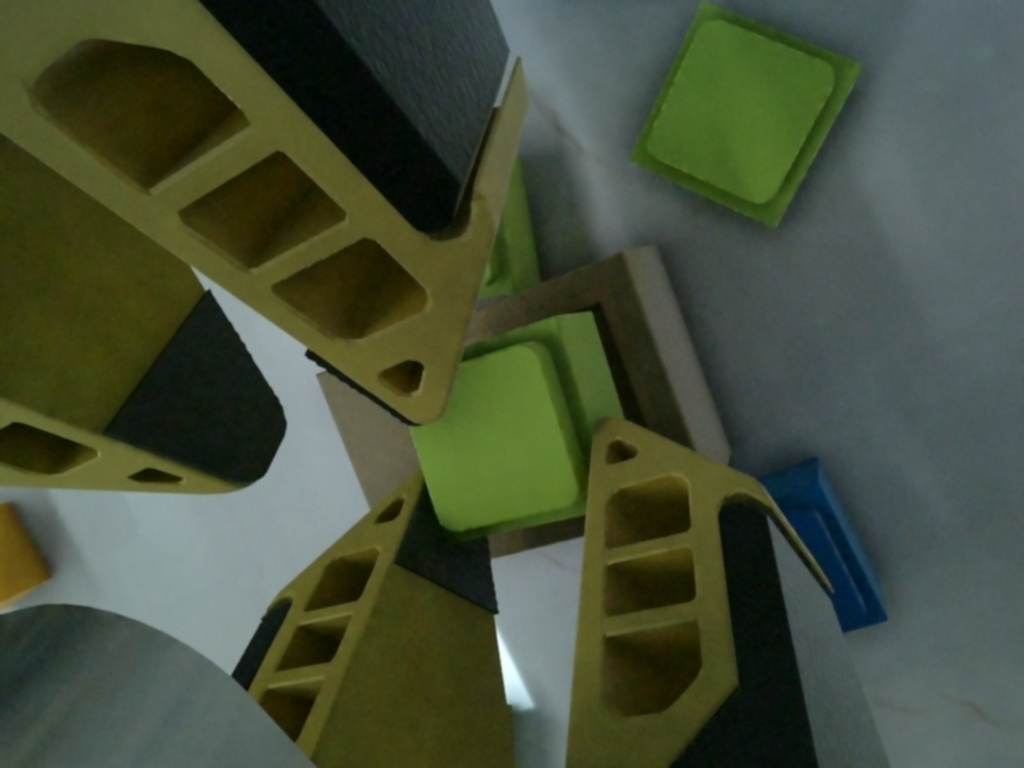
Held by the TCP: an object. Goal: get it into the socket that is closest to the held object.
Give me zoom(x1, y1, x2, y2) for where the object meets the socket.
zoom(320, 190, 740, 610)
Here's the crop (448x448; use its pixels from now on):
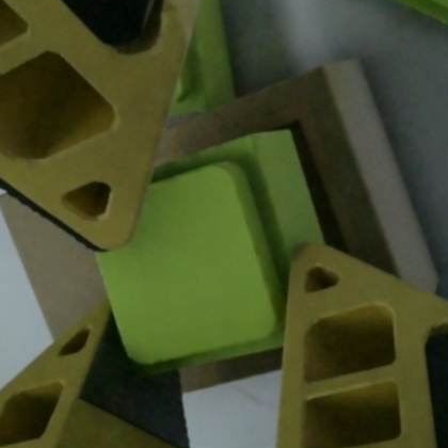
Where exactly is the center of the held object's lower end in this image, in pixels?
(234, 242)
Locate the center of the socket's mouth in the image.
(250, 229)
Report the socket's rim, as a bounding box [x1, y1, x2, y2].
[147, 118, 361, 329]
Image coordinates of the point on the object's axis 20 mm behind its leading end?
(187, 263)
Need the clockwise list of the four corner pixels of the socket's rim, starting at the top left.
(147, 176), (299, 118), (361, 286), (206, 329)
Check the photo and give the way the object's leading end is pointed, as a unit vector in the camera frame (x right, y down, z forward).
[0.40, -0.13, 0.91]
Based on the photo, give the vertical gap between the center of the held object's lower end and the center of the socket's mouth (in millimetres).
10.0 mm
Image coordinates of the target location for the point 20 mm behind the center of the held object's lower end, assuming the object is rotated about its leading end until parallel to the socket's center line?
(193, 274)
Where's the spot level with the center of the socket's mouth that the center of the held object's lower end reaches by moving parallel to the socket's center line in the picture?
(251, 229)
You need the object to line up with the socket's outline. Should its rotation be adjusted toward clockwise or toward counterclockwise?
It should be adjusted toward counterclockwise.
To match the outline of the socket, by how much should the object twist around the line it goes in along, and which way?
Anticlockwise, 1.9°.
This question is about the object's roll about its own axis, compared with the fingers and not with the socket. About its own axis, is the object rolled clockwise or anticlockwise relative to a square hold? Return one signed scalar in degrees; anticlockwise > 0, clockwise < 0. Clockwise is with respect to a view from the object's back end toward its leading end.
-1.2
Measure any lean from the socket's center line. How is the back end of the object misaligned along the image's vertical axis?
Tilted up
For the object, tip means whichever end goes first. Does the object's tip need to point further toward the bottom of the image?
No
